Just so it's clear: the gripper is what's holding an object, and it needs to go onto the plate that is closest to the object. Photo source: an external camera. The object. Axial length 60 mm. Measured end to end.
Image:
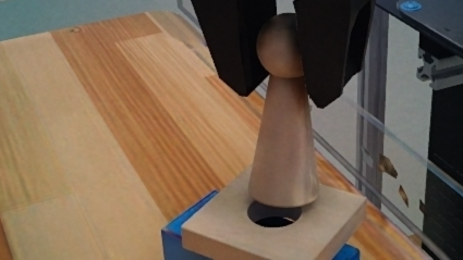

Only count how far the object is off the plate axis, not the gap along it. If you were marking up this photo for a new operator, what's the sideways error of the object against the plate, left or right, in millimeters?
Right, 3.1 mm
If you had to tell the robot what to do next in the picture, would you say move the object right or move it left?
I'd say move it left.
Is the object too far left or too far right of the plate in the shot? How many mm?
Right, 3.1 mm
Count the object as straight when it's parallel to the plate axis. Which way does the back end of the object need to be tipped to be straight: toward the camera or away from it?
The back end needs to be tipped toward the camera.
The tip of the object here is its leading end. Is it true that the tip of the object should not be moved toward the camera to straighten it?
Yes
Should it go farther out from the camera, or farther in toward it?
Farther in toward the camera, 7.5 mm.
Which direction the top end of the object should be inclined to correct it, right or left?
It should be inclined to the left.
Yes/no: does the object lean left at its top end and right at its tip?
no
